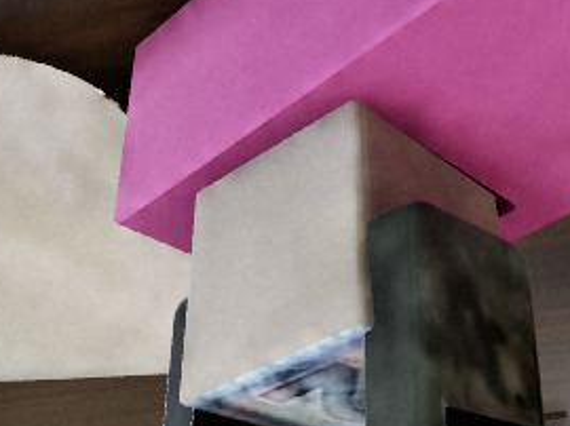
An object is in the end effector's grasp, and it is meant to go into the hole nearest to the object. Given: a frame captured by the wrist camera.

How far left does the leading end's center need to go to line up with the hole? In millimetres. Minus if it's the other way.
-2
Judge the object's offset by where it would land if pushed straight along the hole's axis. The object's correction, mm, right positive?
2 mm
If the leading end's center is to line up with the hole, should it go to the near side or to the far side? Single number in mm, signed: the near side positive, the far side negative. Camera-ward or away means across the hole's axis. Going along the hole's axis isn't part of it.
-5
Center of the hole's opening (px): (367, 209)
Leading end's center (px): (349, 192)
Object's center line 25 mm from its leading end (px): (359, 373)
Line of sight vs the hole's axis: 56 deg
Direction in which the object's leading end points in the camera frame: [-0.08, -0.82, 0.56]
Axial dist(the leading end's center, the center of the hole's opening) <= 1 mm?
Yes
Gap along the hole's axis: 1 mm
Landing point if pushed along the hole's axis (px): (348, 187)
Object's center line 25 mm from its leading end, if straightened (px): (358, 372)
